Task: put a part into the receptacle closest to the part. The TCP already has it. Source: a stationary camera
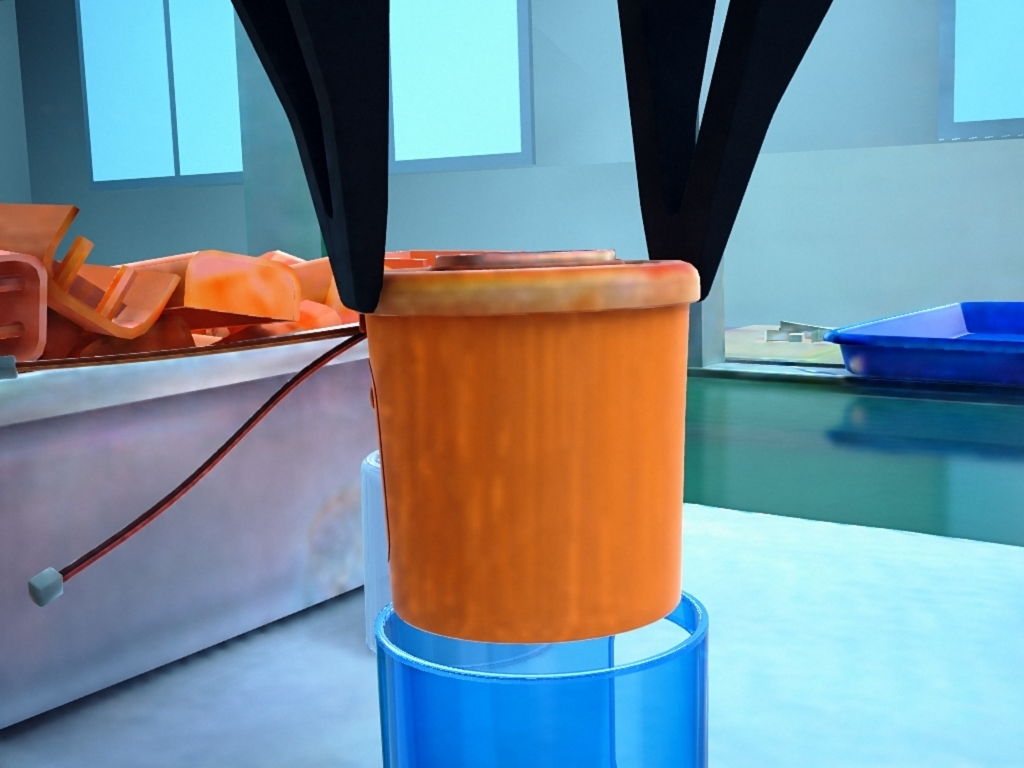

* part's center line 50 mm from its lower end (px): (526, 307)
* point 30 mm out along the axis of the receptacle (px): (535, 440)
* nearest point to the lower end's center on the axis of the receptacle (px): (540, 606)
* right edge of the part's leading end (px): (680, 594)

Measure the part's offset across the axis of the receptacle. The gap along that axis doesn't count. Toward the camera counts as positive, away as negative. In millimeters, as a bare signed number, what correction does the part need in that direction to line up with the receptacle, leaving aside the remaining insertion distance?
4

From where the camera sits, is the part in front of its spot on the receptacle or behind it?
behind
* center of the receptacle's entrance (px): (540, 615)

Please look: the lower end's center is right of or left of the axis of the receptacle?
left

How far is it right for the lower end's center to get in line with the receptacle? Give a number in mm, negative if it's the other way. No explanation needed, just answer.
1
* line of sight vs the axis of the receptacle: 71.5°

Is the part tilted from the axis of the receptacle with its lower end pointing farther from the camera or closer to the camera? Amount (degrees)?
closer, 1.4°
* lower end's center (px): (536, 598)
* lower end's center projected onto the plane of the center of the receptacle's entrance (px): (536, 607)
